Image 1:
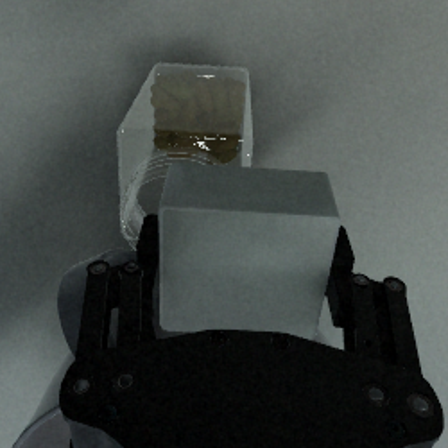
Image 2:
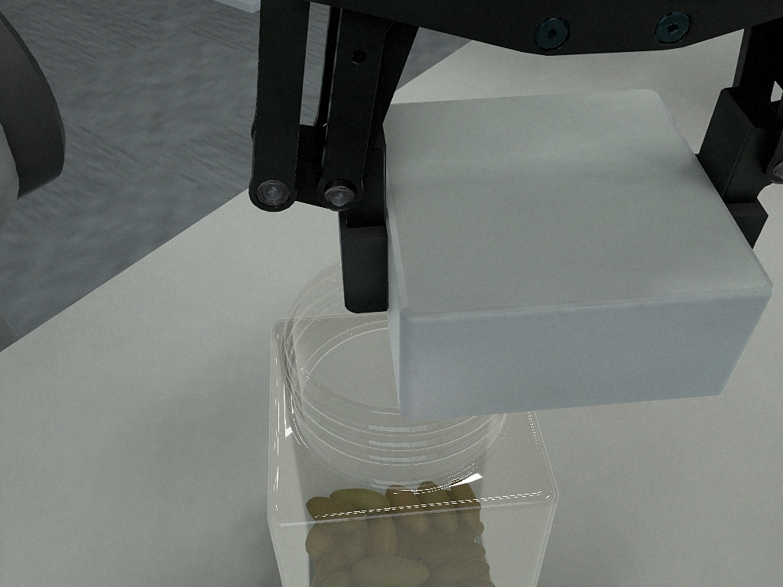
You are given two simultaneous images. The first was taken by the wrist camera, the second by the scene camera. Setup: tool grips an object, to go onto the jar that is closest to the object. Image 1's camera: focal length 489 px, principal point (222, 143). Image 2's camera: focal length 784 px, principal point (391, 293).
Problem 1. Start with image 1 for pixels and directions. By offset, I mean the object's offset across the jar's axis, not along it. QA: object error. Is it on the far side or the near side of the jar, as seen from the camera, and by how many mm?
Near side, 2.7 mm

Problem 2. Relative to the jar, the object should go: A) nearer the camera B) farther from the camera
B

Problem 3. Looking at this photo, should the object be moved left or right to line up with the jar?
It should be moved left.

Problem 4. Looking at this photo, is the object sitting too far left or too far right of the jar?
It's sitting too far right.

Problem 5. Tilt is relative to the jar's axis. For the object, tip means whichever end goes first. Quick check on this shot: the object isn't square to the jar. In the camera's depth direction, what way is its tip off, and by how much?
Toward the camera, 4°

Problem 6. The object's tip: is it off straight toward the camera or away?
Toward, by 4°.
